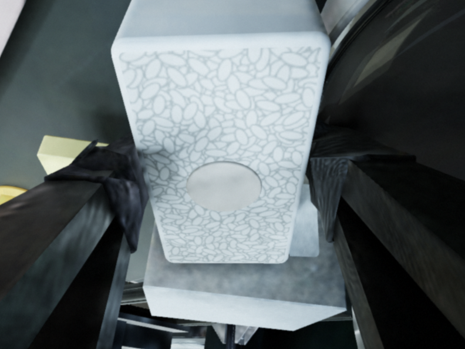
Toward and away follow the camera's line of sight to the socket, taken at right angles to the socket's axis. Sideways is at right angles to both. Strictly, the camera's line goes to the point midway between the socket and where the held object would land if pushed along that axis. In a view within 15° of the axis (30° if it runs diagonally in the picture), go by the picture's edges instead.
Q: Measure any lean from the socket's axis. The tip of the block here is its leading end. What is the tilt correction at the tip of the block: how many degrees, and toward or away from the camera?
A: 9° away from the camera

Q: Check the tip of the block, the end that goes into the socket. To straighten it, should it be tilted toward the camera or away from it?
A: Away from it

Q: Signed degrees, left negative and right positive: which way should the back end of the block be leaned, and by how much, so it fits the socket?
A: +14°

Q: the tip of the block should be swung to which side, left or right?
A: left

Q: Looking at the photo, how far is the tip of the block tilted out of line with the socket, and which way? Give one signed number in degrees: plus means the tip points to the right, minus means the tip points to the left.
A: 14°

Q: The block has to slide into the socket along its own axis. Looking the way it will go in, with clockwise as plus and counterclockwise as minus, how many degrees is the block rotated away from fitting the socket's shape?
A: -3°

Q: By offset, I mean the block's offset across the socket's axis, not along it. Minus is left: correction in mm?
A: 7.7 mm

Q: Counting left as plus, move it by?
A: -7.7 mm

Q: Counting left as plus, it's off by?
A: 7.7 mm

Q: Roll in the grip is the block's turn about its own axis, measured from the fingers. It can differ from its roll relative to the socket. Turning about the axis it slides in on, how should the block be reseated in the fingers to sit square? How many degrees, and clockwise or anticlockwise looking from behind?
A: 2 degrees anticlockwise

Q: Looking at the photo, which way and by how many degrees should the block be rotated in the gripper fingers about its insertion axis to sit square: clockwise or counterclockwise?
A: counterclockwise, 2°

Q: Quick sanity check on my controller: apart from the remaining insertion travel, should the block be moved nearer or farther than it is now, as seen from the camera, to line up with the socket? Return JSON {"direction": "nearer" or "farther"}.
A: {"direction": "farther"}
